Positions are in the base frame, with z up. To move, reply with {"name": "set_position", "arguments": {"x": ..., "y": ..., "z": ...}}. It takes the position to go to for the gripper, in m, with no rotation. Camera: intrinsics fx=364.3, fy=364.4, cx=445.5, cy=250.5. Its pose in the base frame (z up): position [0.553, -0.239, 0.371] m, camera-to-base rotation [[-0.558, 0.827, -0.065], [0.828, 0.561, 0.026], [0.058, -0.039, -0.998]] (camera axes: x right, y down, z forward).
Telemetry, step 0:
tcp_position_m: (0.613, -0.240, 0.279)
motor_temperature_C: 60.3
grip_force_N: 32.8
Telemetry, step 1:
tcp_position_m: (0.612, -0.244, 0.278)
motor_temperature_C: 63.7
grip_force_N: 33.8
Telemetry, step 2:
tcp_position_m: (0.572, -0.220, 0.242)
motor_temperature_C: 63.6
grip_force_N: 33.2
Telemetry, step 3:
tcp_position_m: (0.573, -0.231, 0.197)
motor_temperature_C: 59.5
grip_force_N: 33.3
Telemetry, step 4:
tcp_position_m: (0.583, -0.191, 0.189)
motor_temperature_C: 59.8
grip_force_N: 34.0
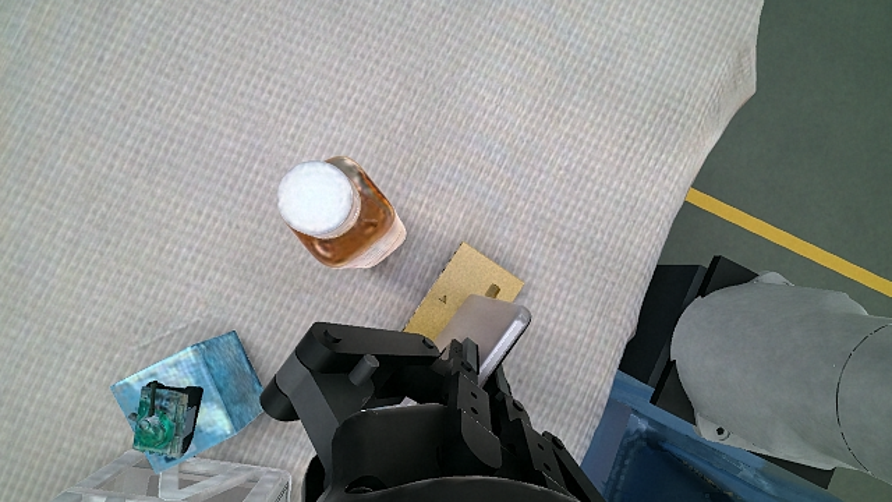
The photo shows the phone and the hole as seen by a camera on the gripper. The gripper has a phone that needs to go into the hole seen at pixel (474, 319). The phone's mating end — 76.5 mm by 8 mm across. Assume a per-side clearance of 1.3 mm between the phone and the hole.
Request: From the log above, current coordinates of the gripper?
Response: (0.583, -0.191, 0.189)
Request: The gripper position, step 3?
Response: (0.573, -0.231, 0.197)
